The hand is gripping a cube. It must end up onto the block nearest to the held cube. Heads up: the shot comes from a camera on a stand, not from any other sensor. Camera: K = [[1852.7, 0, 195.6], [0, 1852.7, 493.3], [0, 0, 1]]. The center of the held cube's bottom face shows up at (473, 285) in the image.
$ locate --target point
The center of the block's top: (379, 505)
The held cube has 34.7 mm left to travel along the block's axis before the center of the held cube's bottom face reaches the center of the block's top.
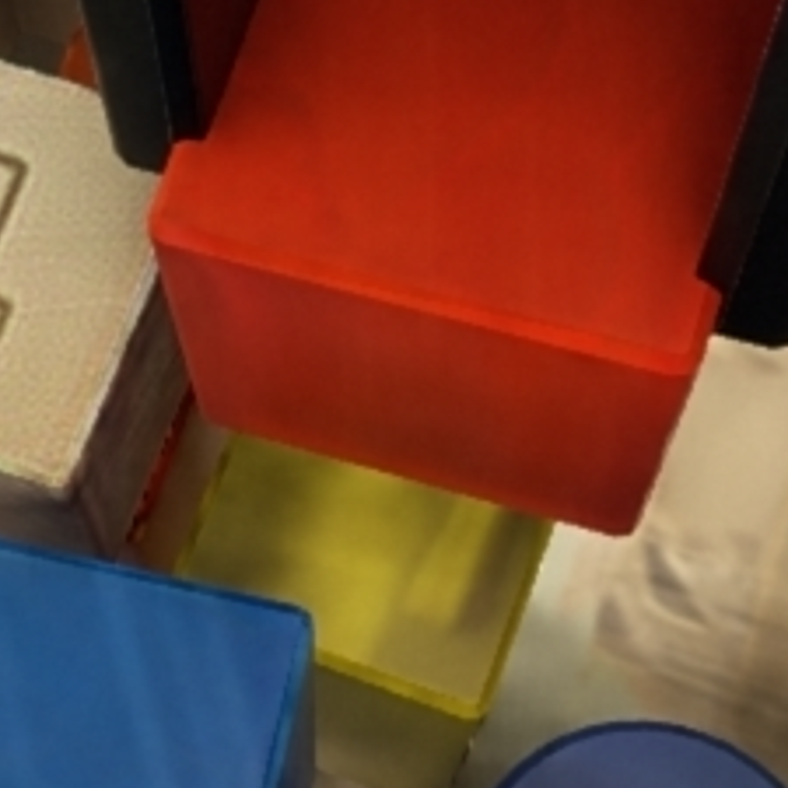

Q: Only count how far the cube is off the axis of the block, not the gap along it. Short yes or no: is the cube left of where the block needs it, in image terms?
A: No

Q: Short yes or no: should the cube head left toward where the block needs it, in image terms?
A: Yes

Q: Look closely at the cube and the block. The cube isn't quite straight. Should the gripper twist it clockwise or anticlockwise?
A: clockwise

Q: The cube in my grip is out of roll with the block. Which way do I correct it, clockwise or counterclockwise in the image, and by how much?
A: Clockwise, by 3°.

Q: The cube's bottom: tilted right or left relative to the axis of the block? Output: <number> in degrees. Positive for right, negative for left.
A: 3

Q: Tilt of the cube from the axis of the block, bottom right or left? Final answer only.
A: Right

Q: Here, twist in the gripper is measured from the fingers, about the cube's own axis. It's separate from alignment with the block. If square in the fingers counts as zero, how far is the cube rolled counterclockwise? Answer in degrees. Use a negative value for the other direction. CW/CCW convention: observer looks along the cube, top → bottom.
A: 1

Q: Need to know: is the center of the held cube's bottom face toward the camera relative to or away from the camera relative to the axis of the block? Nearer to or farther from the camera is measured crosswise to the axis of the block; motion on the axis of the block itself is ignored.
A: Away

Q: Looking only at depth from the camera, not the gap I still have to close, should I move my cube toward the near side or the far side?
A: Toward the near side.

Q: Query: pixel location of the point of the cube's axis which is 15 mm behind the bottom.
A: (481, 174)

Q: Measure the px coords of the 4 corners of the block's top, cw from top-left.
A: (280, 302), (597, 411), (485, 724), (156, 601)

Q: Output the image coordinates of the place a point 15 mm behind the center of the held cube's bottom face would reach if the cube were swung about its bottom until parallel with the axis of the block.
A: (494, 180)

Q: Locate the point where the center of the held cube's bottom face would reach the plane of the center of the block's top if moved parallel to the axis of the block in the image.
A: (439, 455)

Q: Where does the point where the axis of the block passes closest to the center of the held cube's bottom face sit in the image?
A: (396, 348)
